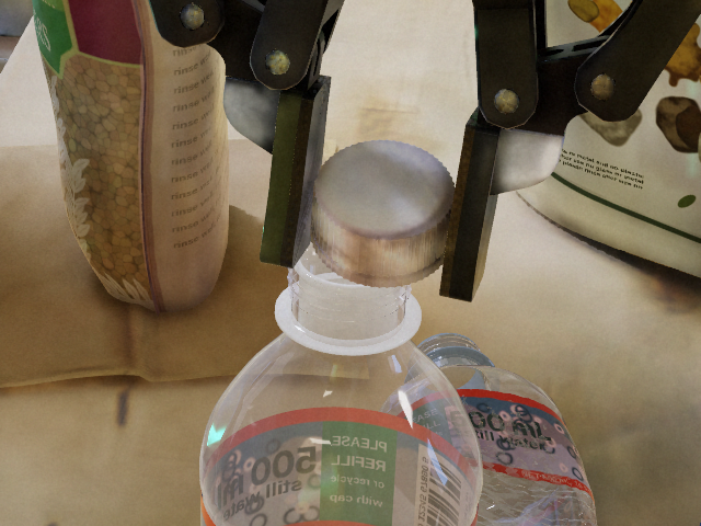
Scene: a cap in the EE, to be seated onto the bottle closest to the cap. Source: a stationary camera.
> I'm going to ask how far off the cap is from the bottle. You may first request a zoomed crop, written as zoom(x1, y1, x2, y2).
zoom(190, 120, 510, 440)
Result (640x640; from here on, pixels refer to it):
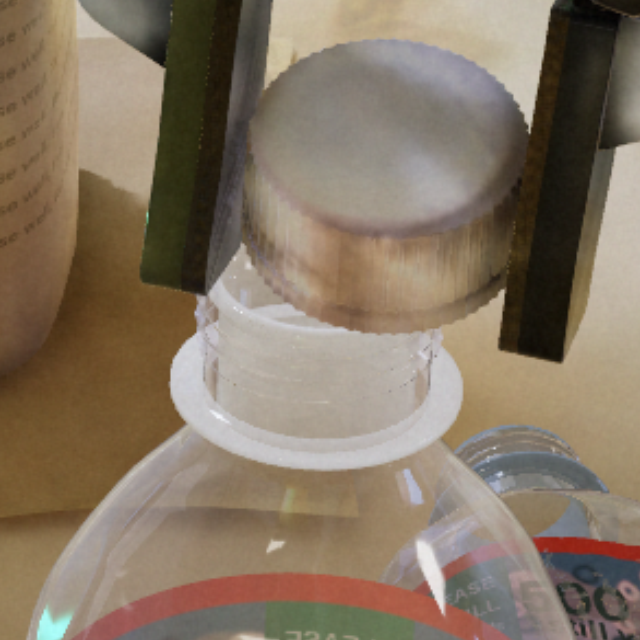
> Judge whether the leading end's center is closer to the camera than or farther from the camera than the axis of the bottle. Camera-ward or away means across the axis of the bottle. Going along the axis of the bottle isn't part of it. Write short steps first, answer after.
Leading end at (383, 230), bottle at (321, 273)
Gap along the axis ≈ 7.0 mm
Pushed straight on, it lands at (380, 286)
Its miss has a component of 9.8 px closer to the camera
Scale that way ≈ 4.94 px/mm
Offset = 9.8 / 4.94 = 2.0 mm
Answer: closer
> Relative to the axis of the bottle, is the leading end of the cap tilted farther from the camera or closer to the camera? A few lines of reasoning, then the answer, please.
If it were straight, the cap would be seen about 59° from end-on
It's seen about 42° from end-on
Its back end leans 59 - 42 = 17° closer to the camera, so its leading end points farther from the camera
Answer: farther
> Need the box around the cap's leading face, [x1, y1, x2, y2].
[241, 128, 525, 336]
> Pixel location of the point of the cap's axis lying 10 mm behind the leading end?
(387, 166)
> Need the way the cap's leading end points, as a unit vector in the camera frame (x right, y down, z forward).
[-0.03, 0.66, 0.75]
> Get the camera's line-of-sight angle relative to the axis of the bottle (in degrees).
58
